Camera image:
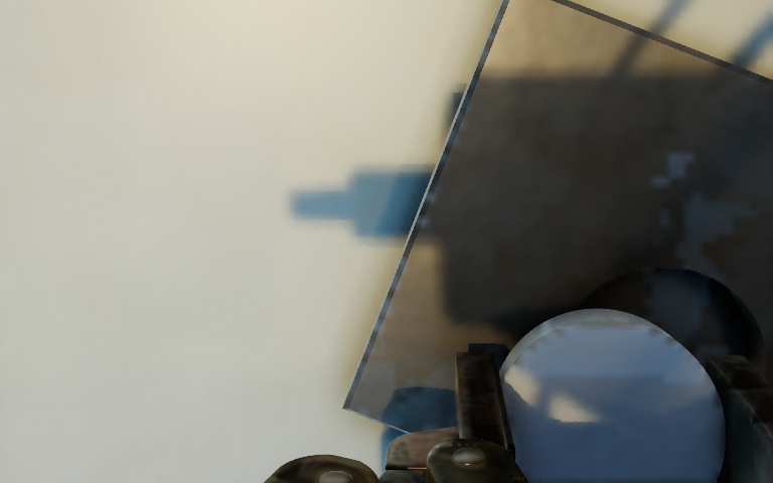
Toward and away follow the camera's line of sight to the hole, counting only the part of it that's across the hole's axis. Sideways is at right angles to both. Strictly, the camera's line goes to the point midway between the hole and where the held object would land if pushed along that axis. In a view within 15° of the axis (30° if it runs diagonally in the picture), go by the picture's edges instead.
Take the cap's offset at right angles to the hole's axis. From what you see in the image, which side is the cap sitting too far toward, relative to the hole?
The left
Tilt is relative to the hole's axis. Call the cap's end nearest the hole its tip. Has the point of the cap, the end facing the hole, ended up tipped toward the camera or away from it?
Away from it
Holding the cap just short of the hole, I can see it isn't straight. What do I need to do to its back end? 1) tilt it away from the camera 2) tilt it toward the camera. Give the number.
1
